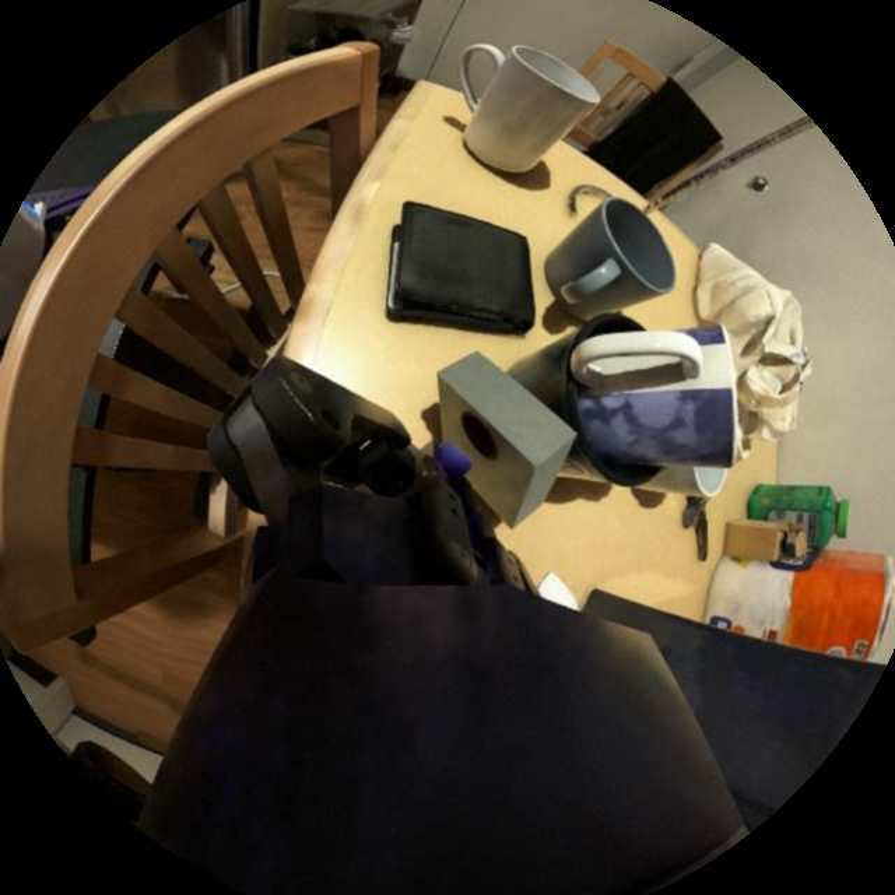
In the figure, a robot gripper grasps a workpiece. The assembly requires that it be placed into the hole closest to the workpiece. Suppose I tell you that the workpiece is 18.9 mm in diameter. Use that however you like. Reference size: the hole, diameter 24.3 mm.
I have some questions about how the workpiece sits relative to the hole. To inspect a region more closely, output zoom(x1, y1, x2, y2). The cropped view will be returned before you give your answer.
zoom(410, 370, 550, 510)
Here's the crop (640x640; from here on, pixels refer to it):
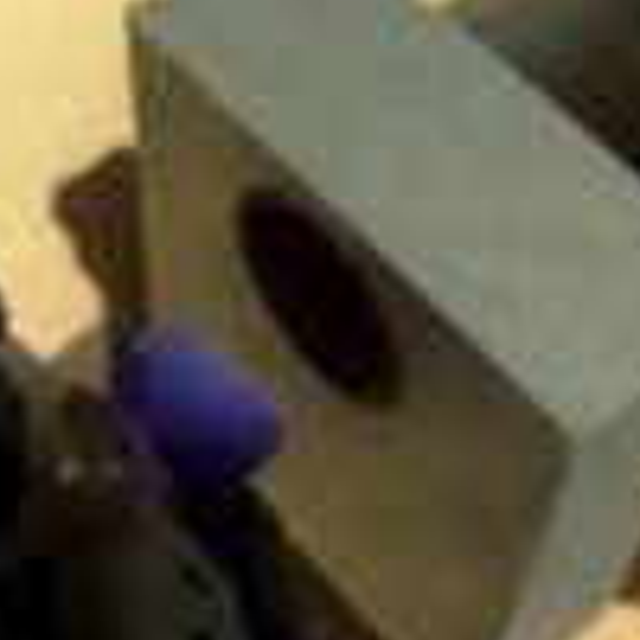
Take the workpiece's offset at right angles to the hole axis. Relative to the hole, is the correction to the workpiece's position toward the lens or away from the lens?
Toward the lens
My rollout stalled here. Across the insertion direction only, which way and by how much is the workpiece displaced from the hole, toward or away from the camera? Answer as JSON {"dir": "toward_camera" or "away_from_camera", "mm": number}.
{"dir": "away_from_camera", "mm": 6.4}
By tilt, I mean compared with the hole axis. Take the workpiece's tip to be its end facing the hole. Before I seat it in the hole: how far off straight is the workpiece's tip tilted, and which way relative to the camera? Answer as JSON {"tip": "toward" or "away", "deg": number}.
{"tip": "away", "deg": 5}
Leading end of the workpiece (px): (217, 388)
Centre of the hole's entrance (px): (315, 300)
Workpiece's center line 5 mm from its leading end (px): (186, 419)
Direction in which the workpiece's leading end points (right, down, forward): [0.65, -0.66, 0.38]
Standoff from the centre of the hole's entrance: 12.5 mm
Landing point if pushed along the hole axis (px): (306, 327)
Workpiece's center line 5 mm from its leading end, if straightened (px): (180, 413)
